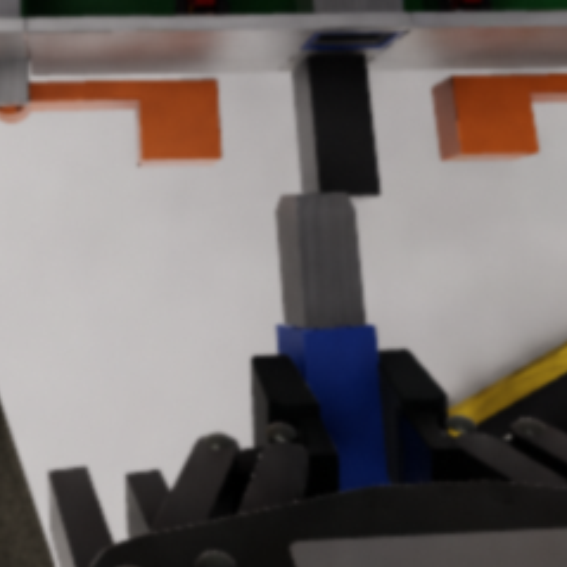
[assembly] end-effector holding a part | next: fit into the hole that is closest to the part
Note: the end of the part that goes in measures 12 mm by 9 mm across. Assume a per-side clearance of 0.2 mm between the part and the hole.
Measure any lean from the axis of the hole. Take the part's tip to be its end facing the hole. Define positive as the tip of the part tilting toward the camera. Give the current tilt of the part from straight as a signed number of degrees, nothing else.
4.9
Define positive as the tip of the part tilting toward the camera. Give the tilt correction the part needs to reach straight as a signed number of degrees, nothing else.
-4.9
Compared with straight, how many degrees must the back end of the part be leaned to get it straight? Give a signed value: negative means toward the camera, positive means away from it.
-4.9°
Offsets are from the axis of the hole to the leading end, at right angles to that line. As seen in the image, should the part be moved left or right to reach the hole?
Right
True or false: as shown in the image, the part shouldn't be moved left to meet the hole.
True
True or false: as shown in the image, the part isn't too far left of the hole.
False
